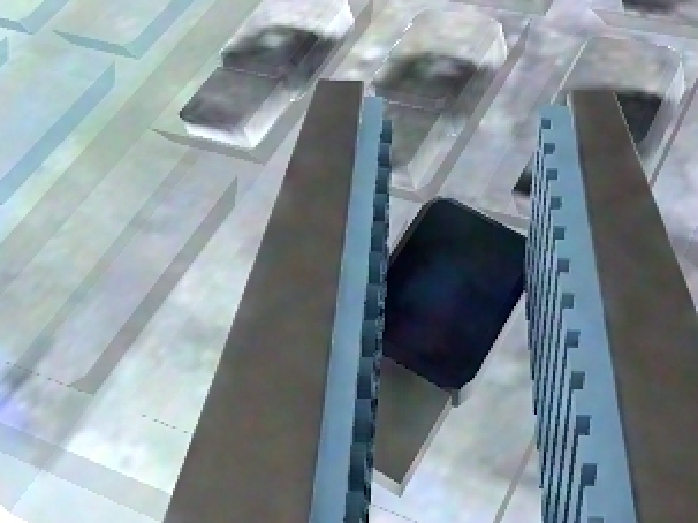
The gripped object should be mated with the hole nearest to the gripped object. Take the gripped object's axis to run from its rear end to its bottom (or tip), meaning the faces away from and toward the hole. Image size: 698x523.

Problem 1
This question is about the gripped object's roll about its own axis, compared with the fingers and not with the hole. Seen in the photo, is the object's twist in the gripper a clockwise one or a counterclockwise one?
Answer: It's a clockwise twist.
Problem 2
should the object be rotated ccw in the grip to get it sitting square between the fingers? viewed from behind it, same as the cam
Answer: yes
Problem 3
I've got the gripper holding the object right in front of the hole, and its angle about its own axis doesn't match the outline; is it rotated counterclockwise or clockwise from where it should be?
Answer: It's rotated 4° clockwise from where it should be.
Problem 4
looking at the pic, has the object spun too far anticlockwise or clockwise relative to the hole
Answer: clockwise
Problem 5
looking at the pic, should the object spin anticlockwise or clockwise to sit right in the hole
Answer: anticlockwise
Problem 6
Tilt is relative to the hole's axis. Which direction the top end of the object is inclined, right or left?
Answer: It is inclined to the right.
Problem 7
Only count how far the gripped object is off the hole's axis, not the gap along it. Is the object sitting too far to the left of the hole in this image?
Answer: Yes
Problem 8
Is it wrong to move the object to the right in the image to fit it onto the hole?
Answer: No
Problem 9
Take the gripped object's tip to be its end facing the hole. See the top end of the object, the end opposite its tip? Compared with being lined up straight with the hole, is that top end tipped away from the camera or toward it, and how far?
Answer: Toward the camera, 17 degrees.
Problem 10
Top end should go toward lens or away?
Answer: away
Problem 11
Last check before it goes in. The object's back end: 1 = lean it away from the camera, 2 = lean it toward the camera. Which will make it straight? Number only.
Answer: 1
